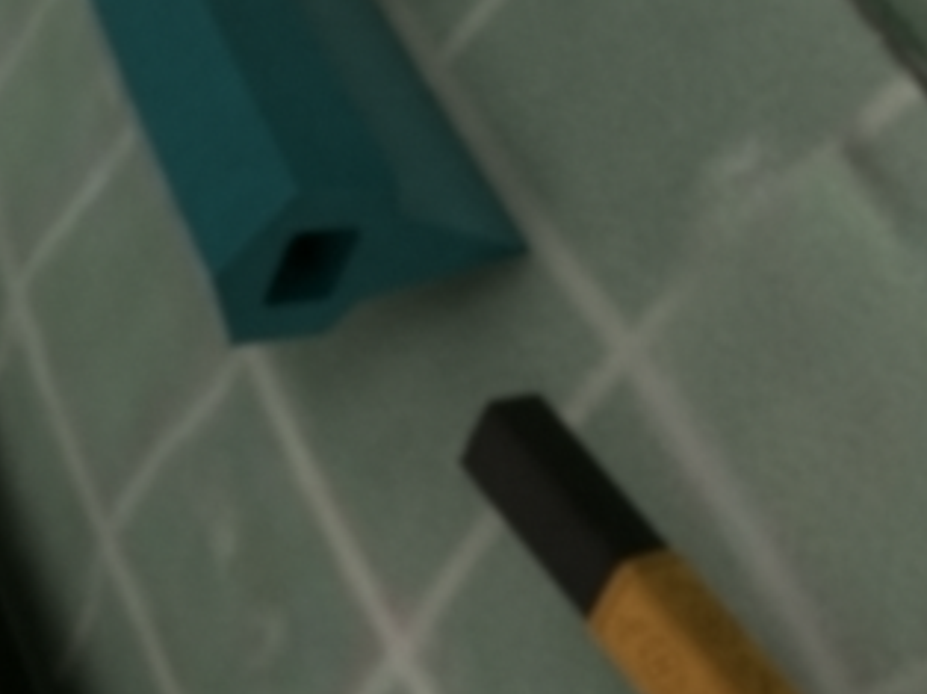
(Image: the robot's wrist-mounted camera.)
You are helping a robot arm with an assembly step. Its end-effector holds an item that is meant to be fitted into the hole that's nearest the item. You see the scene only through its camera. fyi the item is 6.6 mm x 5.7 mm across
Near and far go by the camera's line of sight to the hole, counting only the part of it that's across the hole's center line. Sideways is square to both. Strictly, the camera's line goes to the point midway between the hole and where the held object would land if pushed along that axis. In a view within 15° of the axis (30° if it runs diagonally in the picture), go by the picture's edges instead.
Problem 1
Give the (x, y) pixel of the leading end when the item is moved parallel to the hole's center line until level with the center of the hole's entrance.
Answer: x=354, y=181

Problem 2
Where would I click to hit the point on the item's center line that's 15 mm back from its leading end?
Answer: x=607, y=559

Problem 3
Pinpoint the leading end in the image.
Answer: x=495, y=423

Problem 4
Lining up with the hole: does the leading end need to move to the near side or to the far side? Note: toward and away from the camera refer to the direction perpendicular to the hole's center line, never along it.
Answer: far side

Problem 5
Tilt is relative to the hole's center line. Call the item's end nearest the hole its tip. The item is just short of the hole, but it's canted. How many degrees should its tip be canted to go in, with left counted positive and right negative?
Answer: -6°

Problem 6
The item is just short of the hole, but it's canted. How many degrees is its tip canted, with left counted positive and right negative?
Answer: +6°

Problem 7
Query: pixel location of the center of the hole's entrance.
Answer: x=312, y=267

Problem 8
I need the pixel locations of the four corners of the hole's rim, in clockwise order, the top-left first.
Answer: x=292, y=231, x=366, y=226, x=330, y=300, x=259, y=308
